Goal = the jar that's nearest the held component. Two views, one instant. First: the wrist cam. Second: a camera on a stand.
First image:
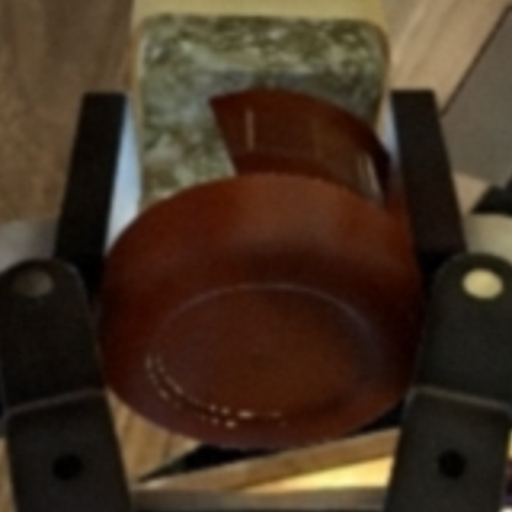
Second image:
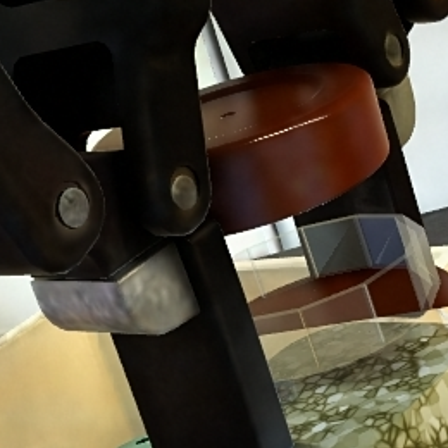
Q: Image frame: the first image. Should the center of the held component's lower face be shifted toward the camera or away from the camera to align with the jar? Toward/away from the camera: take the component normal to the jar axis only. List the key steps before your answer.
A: The first image: leading end at (261,291), jar at (261,246)
The second image: leading end at (248,183), jar at (300,264)
Let g be the gap along the axis, d the offset away from the first image's camera, and s the offset to the right in the first image
s ≈ -0.2 mm
In the first image it looks 6.3 mm out along the axis: 0.68 g + 0.73 d = 6.3
In the second image it looks 14.2 mm out along the axis: 0.95 g - 0.2 d + 0.24 s = 14.2
Solving: g = 14.1 mm, d = -4.5 mm
Answer: Away
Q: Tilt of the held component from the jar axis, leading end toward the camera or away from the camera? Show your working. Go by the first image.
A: If it were straight, the held component would be seen about 45° from end-on
It's seen about 48° from end-on
Its rear end leans 48 - 45 = 3° away from the camera, so its leading end points toward the camera
Answer: Toward
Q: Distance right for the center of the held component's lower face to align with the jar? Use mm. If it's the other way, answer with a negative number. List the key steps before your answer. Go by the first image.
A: Leading end at (261,291), jar at (261,246)
Gap along the axis ≈ 14.0 mm
Pushed straight on, it lands at (259,224)
Its miss has a component of 1.3 px left
Scale that way ≈ 6.65 px/mm
Offset = 1.3 / 6.65 = 0.2 mm
Answer: 0.2
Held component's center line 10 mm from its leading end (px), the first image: (261,347)
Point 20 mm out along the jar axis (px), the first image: (264,344)
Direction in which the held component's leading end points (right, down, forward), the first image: [-0.01, -0.74, 0.67]
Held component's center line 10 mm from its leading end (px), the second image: (230,122)
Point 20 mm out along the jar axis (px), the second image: (259,143)
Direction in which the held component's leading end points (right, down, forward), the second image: [0.28, 0.92, 0.26]
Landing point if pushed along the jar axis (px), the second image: (277,266)
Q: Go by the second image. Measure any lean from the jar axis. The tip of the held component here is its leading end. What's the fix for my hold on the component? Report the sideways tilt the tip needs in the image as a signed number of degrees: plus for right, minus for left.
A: 2°
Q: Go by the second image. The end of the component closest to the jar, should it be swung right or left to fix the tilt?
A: It should be swung right.
